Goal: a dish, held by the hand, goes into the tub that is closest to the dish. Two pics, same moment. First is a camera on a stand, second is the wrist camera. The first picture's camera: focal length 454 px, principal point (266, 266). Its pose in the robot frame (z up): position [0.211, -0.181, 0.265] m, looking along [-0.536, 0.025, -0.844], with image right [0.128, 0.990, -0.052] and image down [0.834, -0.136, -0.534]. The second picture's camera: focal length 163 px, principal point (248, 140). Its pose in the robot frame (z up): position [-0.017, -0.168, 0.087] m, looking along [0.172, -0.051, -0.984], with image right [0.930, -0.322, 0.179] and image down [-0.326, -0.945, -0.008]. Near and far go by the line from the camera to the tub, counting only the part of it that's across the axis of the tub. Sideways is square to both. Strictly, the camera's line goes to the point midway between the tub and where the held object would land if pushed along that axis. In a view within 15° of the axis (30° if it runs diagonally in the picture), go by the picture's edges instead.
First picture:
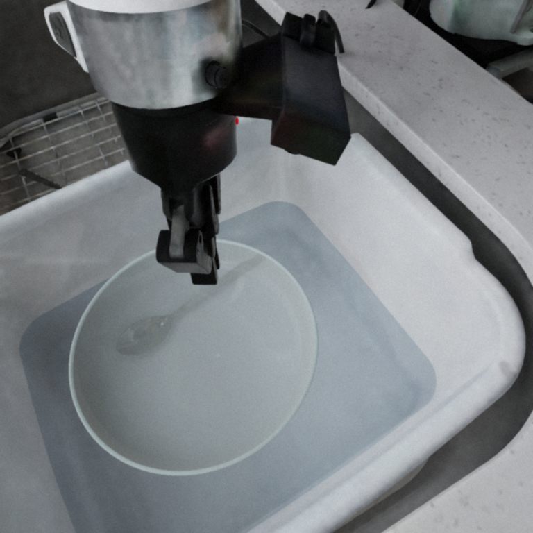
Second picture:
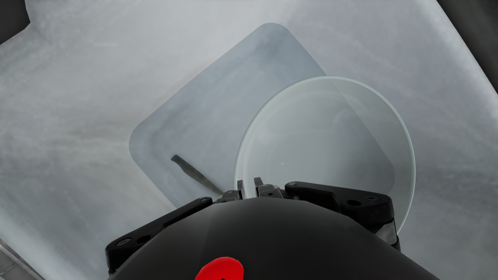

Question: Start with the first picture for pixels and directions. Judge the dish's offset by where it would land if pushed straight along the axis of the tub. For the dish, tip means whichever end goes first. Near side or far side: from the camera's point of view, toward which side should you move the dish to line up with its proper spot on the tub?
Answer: Far side
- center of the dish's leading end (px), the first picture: (209, 370)
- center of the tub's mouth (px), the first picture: (216, 353)
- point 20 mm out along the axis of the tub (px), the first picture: (212, 345)
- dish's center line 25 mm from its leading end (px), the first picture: (203, 359)
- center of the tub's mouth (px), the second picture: (286, 164)
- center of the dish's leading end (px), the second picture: (299, 165)
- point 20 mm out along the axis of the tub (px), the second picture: (293, 166)
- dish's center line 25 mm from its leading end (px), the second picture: (310, 169)
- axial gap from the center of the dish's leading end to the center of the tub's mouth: 3.3 mm
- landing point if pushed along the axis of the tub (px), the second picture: (298, 165)
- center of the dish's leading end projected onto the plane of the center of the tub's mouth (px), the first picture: (209, 371)
